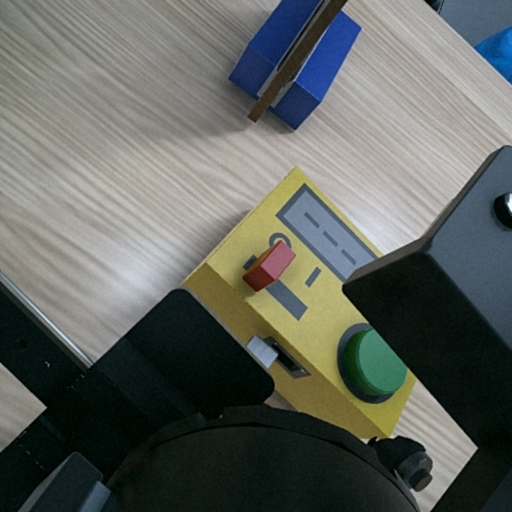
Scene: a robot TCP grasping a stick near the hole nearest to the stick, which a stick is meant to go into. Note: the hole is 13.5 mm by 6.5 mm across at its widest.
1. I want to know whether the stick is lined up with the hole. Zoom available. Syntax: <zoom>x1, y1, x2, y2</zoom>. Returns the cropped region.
<zoom>210, 270, 320, 380</zoom>
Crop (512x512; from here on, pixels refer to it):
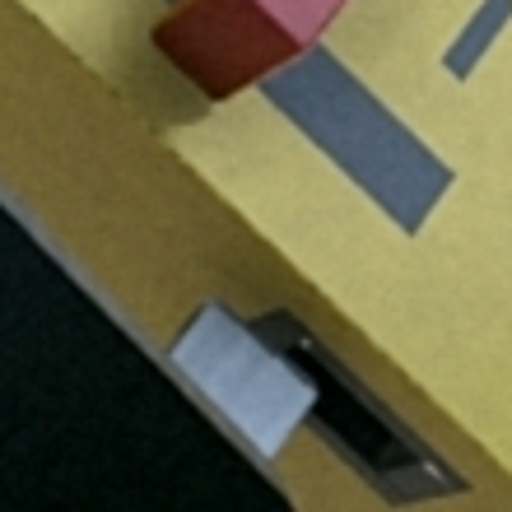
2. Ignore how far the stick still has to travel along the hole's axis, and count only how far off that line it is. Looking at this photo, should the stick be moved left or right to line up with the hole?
It should be moved right.
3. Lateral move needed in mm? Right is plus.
9.1 mm
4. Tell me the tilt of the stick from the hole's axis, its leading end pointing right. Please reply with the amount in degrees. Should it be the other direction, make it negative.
0.0
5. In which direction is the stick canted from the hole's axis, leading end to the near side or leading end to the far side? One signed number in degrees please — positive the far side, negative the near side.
7.9
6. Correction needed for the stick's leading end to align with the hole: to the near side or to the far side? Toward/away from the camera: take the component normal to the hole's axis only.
far side
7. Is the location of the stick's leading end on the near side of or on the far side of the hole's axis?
near side
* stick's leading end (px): (258, 347)
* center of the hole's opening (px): (339, 410)
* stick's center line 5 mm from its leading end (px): (229, 387)
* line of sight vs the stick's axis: 57.5 degrees
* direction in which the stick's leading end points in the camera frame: [0.52, -0.56, 0.65]
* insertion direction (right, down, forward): [0.55, -0.64, 0.54]
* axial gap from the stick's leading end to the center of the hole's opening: 3.2 mm
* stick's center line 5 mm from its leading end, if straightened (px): (227, 390)
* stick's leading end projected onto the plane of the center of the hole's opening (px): (277, 320)
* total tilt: 7.9 degrees
